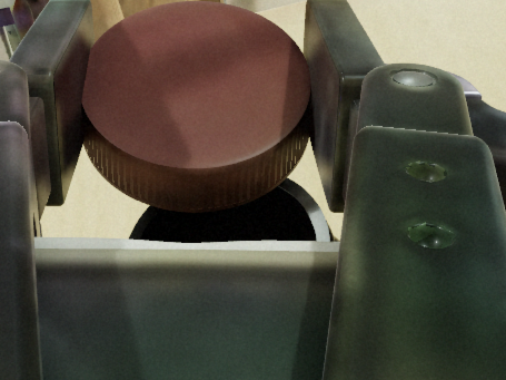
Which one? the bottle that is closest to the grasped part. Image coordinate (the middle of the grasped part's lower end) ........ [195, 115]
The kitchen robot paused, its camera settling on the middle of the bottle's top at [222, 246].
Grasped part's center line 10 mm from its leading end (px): [194, 77]
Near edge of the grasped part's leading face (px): [224, 210]
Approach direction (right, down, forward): [0.24, 0.75, 0.61]
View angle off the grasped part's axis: 41 deg
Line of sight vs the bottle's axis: 38 deg
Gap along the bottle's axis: 8.9 mm
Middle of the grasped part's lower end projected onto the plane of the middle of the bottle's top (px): [206, 148]

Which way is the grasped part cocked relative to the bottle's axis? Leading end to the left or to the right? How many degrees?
12 deg left

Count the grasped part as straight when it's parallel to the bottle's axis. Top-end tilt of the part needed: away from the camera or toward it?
The top end needs tilting 9° away from the camera.

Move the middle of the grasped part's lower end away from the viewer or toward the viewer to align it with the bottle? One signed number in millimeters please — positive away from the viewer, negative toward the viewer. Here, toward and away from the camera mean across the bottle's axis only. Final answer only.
-22.6
